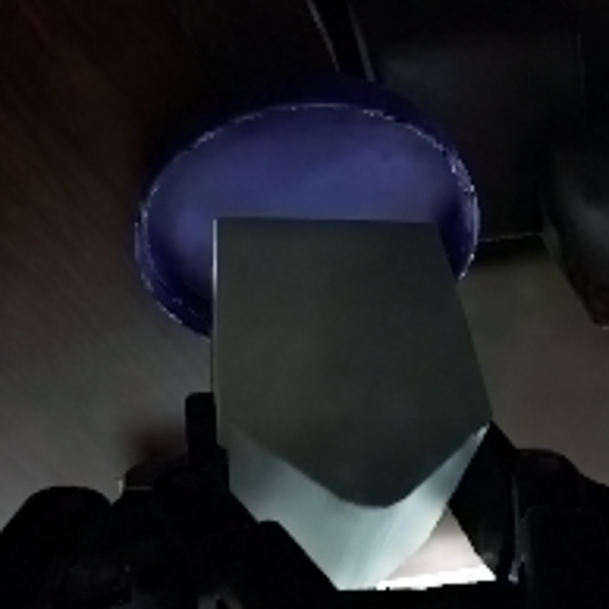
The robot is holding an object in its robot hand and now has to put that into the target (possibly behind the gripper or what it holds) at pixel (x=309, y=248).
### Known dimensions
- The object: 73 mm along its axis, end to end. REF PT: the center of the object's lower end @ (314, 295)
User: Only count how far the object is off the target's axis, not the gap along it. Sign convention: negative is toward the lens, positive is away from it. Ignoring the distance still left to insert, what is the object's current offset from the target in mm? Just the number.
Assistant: -4
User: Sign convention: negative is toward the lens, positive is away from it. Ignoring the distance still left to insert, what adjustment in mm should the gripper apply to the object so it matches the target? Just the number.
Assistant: 4
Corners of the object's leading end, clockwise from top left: (213, 215), (436, 221), (394, 361), (209, 361)
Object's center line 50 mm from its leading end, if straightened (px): (334, 470)
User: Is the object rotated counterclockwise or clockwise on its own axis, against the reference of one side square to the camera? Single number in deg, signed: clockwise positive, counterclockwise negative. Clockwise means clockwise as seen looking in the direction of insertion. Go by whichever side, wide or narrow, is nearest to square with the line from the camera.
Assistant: 12.9
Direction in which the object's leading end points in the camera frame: [-0.02, -0.82, 0.57]
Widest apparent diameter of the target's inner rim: 332 px
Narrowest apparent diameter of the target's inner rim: 249 px
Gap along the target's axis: 22 mm
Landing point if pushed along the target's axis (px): (307, 237)
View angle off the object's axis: 46.3 degrees
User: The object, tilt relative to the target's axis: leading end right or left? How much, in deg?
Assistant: Left, 1.2 degrees
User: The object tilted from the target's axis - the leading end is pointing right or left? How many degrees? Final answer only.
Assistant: Left, 1.2 degrees
